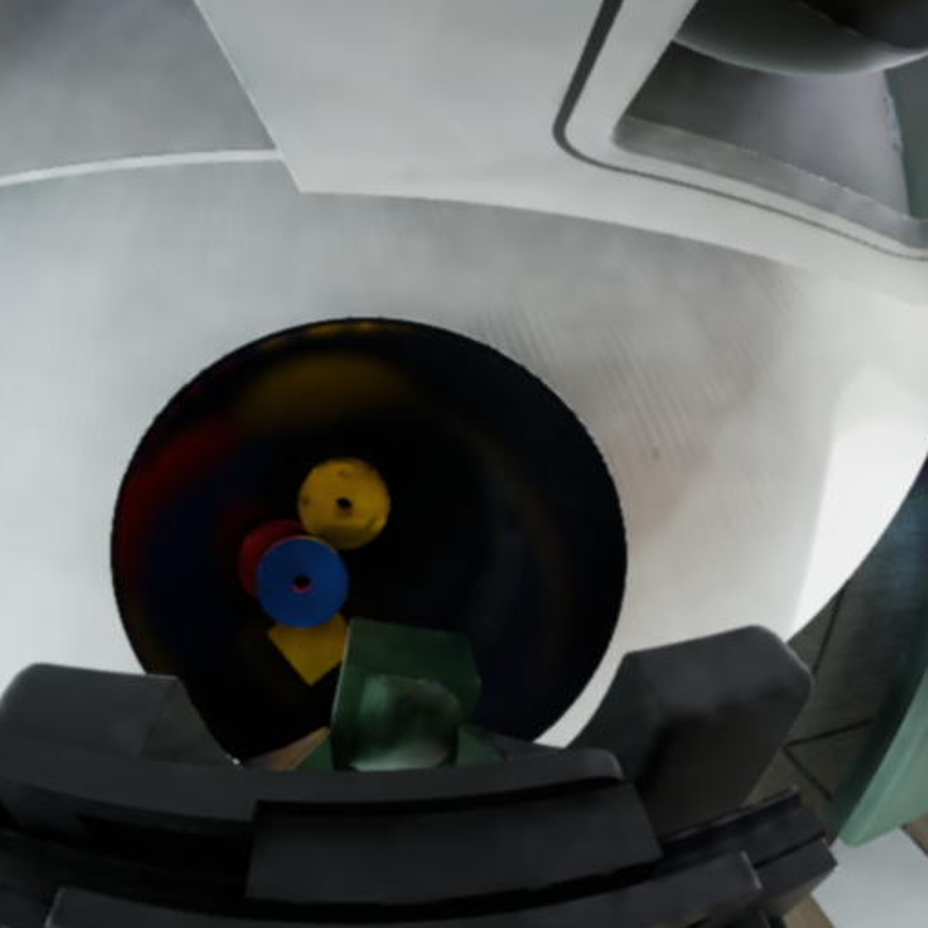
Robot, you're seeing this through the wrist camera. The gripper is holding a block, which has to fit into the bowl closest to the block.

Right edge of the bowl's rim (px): (619, 595)
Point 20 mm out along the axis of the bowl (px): (360, 630)
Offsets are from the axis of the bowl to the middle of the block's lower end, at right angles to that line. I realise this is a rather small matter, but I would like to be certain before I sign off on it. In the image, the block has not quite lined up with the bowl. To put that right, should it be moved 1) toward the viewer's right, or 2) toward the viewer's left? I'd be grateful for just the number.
2
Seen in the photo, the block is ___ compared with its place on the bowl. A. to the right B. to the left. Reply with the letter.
A
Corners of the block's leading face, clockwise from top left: (351, 615), (467, 633), (440, 727), (332, 711)
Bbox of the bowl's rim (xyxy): [114, 324, 622, 792]
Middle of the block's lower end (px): (398, 675)
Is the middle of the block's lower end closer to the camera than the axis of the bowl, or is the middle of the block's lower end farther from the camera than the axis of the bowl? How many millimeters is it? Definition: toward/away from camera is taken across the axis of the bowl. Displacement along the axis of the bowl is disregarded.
26 mm farther
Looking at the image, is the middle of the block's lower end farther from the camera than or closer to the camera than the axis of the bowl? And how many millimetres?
26 mm farther
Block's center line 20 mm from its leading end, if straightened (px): (398, 711)
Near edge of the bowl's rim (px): (367, 322)
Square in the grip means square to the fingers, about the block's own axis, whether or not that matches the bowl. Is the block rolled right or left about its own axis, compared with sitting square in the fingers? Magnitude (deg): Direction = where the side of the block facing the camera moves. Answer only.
13° right
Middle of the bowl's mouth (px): (363, 600)
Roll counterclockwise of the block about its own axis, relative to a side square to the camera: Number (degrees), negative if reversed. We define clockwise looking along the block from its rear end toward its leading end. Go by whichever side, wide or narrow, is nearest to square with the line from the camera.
-12
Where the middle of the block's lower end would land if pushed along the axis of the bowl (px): (398, 671)
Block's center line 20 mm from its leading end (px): (398, 710)
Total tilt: 1°
